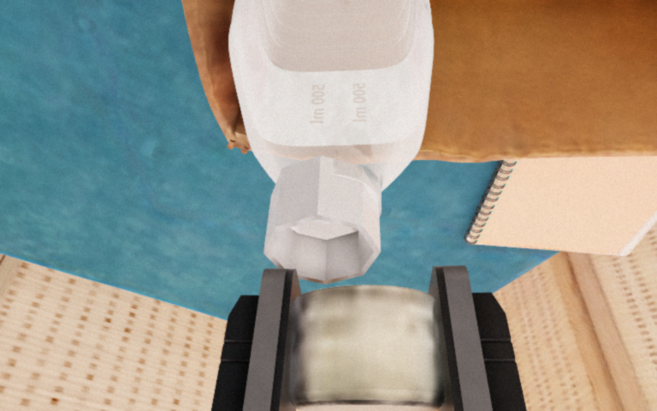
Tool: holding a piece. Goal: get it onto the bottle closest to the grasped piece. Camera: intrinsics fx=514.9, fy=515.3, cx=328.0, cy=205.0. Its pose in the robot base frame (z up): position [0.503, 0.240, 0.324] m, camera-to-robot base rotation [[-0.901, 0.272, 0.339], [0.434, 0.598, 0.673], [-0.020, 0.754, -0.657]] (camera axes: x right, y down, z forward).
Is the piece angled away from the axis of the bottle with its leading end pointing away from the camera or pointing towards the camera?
towards
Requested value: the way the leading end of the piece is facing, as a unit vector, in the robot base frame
[-0.11, -0.25, -0.96]
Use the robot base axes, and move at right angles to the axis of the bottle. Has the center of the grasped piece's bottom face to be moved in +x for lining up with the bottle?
yes
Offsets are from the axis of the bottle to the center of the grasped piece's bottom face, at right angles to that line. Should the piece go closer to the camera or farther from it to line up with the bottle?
Closer
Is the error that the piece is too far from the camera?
Yes
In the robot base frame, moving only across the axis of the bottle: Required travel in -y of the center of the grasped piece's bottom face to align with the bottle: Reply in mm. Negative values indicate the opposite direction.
+9.0
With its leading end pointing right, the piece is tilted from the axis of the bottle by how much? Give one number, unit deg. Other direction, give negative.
-0.3
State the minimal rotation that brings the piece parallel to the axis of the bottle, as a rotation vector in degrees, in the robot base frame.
[15, -6, 0]
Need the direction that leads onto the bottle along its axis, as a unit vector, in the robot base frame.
[0.00, 0.00, -1.00]
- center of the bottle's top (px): [321, 252]
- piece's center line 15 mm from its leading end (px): [365, 376]
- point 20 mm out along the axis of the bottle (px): [319, 333]
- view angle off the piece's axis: 75.7°
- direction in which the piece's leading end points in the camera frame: [0.01, -0.90, 0.43]
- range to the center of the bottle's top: 11.7 cm
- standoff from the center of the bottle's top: 10.2 mm
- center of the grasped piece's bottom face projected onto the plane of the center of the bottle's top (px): [362, 266]
